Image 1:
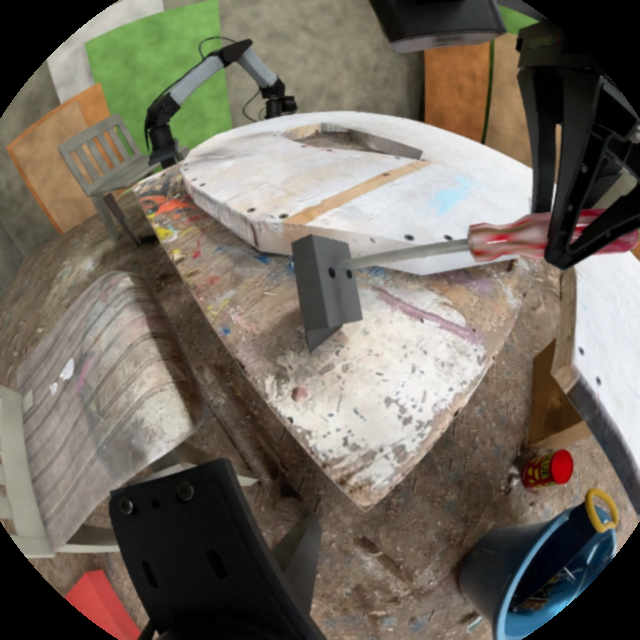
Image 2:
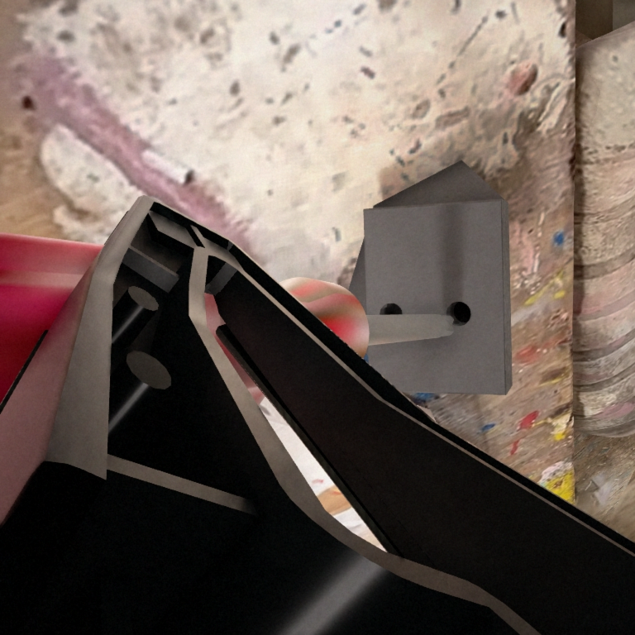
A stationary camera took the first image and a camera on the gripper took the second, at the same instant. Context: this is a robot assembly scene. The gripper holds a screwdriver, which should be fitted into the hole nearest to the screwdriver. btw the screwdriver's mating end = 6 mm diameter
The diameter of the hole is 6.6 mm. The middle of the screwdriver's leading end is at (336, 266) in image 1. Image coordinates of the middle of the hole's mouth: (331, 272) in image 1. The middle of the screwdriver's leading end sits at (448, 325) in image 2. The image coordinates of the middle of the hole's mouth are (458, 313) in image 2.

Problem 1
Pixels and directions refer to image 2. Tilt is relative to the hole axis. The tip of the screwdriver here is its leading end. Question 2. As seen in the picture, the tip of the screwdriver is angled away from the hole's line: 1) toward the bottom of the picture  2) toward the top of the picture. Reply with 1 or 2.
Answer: 1
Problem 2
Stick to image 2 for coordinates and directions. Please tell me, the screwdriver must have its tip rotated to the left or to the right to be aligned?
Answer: To the left.
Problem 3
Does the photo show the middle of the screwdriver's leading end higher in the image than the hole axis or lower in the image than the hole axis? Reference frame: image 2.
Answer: Lower
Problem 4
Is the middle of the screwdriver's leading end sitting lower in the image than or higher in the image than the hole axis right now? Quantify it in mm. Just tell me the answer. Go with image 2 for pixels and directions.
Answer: Lower, 2.9 mm
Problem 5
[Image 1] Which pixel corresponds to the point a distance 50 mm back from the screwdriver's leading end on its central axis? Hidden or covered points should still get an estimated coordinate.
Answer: (425, 250)
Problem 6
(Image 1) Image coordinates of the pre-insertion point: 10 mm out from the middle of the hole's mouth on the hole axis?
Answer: (346, 268)
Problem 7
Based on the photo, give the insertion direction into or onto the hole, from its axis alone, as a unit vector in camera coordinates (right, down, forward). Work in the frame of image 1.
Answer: [-0.77, 0.14, 0.62]
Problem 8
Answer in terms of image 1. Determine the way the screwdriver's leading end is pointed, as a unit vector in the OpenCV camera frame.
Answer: [-0.84, 0.08, 0.53]
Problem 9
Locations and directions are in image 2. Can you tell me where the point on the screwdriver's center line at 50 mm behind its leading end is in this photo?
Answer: (376, 329)
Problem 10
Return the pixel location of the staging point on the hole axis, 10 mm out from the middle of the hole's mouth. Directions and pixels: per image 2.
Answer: (451, 316)
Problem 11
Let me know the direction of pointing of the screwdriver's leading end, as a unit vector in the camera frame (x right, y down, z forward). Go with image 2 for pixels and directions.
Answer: [0.46, -0.01, 0.89]
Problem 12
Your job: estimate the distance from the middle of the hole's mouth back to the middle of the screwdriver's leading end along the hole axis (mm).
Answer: 2.6 mm
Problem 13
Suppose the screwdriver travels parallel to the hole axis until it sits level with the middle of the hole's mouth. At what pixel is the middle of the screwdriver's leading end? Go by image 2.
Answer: (450, 324)
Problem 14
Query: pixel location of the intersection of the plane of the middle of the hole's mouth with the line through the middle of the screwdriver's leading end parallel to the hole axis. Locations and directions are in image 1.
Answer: (333, 268)
